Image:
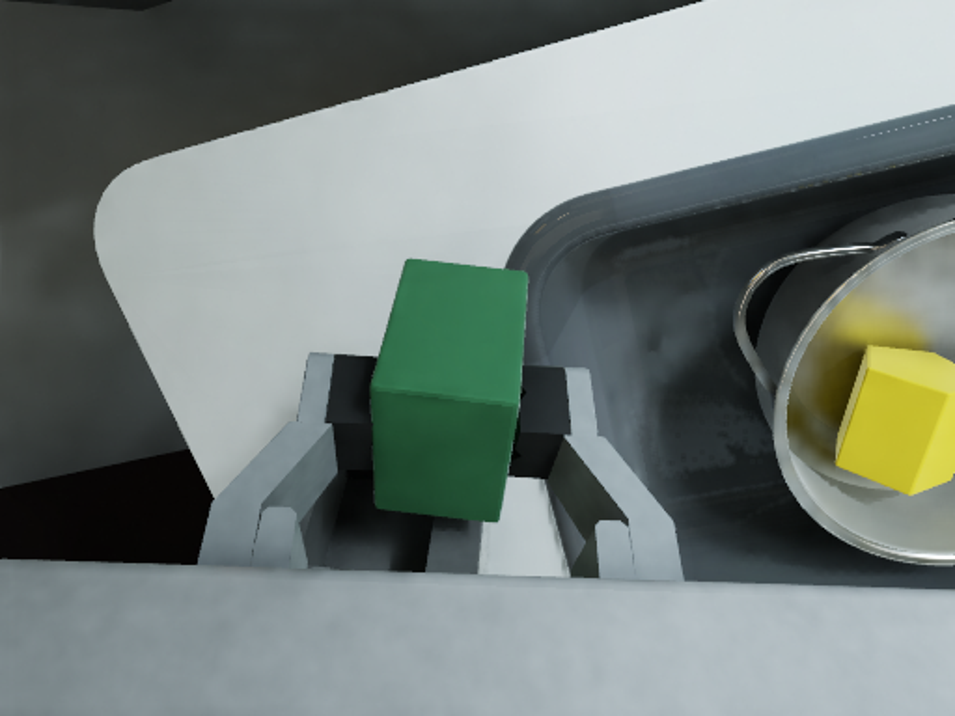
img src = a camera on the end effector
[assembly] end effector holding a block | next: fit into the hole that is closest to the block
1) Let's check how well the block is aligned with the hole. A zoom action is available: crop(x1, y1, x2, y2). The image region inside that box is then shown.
crop(150, 190, 650, 690)
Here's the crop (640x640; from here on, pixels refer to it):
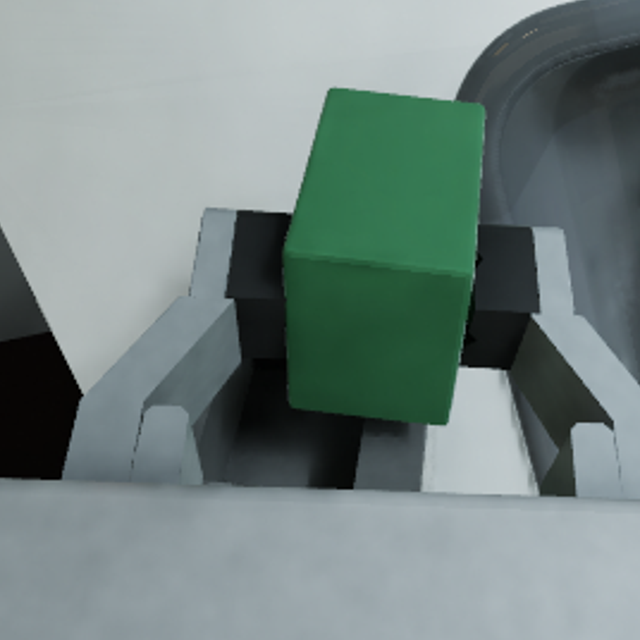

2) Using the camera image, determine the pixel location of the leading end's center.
(382, 328)

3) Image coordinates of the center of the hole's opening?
(292, 389)

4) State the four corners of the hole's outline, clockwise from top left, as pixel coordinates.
(242, 300), (381, 312), (352, 495), (187, 479)

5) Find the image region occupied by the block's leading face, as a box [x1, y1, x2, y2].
[287, 242, 462, 429]

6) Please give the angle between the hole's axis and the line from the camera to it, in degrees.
36 degrees

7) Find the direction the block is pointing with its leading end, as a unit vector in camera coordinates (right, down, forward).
[-0.07, 0.72, 0.69]

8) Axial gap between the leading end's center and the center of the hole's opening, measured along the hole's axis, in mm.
14 mm

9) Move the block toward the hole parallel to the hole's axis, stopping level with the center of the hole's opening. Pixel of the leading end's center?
(382, 375)

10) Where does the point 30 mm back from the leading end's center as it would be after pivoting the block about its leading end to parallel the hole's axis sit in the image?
(380, 203)

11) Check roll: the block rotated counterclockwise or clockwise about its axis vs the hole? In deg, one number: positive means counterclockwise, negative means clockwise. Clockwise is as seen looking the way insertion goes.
0

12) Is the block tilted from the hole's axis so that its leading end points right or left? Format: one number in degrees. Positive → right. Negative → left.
-3

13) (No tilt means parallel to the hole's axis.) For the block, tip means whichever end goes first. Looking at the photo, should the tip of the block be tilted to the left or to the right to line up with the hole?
To the right.

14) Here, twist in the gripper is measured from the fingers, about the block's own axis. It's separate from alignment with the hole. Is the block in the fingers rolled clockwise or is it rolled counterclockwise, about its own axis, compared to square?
clockwise

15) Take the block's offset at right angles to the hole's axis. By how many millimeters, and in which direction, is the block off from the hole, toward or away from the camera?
1 mm away from the camera

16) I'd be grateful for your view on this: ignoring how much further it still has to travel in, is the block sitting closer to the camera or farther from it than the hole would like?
farther
